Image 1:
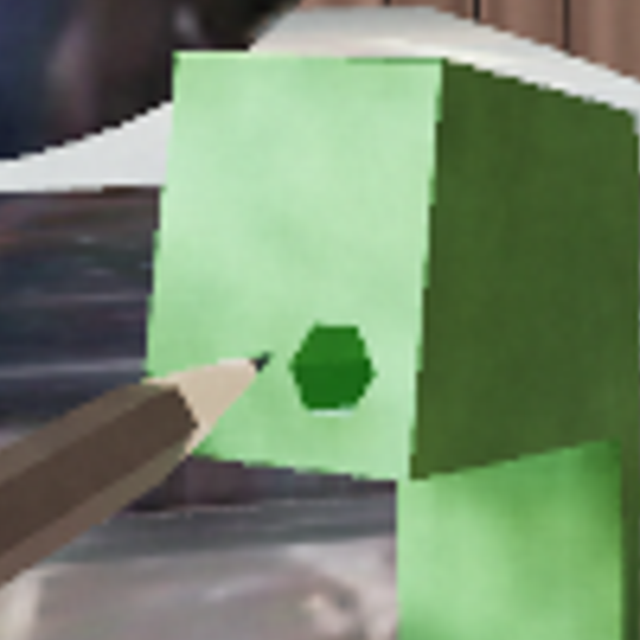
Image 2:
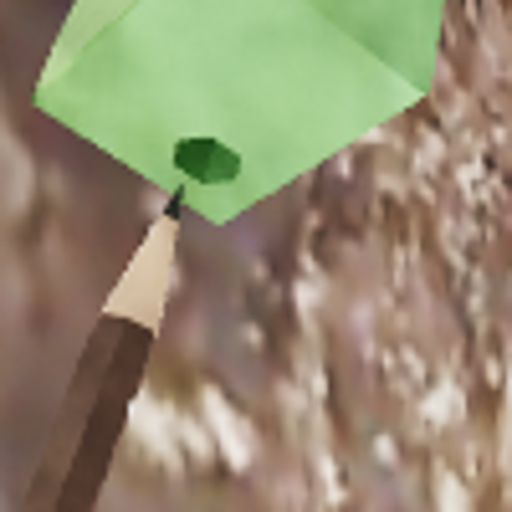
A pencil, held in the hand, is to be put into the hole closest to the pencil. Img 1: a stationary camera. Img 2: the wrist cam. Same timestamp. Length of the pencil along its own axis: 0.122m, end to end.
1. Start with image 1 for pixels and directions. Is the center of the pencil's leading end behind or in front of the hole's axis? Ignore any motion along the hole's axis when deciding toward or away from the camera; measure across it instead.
Behind

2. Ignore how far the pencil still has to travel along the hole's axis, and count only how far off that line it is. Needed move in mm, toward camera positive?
2.2 mm

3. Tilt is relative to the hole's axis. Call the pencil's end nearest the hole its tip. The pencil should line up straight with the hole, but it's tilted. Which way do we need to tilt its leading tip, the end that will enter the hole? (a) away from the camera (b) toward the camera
b

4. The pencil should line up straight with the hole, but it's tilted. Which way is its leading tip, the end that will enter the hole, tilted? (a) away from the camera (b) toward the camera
a
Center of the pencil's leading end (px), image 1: (269, 355)
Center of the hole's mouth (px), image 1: (331, 369)
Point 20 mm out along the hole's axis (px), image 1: (193, 380)
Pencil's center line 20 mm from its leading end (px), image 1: (129, 440)
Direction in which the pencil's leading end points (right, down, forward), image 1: [0.31, -0.06, 0.95]
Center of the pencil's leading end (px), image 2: (181, 187)
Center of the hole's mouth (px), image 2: (206, 160)
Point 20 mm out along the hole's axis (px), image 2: (159, 312)
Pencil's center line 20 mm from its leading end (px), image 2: (114, 363)
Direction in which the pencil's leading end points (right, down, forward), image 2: [0.34, -0.89, 0.30]
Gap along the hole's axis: 6.0 mm
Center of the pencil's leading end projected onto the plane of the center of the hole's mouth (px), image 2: (195, 144)
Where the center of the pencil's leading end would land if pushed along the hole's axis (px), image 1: (307, 353)

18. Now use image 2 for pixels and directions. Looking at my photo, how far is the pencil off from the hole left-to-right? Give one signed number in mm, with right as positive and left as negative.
-1.7 mm

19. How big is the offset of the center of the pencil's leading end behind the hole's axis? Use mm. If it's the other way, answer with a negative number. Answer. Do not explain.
-2.0

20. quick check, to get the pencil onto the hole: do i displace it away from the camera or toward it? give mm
away from the camera, 2.0 mm
